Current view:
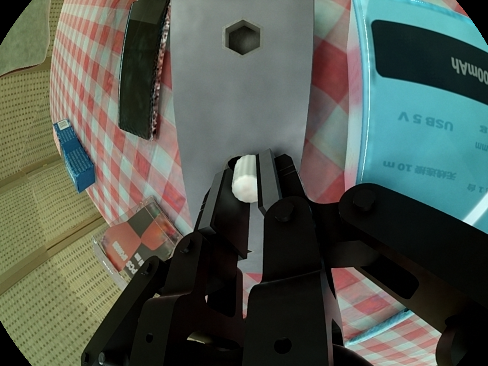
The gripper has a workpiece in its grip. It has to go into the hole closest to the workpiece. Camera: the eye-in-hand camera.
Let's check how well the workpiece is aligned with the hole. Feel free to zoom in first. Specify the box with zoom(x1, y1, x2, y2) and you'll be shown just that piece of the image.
zoom(190, 120, 290, 220)
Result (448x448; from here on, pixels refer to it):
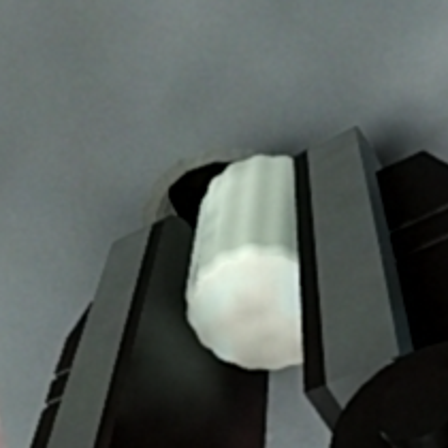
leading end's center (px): (270, 213)
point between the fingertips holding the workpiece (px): (279, 290)
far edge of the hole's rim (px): (224, 292)
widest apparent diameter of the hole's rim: 149 px
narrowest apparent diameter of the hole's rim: 129 px
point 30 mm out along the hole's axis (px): (206, 395)
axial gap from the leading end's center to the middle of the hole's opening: 2.6 mm
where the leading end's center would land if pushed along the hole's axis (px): (271, 202)
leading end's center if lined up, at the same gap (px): (228, 240)

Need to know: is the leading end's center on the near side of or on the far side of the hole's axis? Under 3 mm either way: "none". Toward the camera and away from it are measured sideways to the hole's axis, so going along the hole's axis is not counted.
near side

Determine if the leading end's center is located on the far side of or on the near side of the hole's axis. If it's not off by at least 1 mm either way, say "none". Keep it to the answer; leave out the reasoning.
near side

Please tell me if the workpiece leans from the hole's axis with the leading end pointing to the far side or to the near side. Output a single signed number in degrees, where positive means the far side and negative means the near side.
-3

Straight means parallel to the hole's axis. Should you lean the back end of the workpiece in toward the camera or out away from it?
toward

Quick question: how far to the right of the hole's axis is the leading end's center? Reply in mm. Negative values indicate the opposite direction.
4.4

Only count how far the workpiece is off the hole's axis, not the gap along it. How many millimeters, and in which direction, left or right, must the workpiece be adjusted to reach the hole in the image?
4.4 mm, left
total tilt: 3°
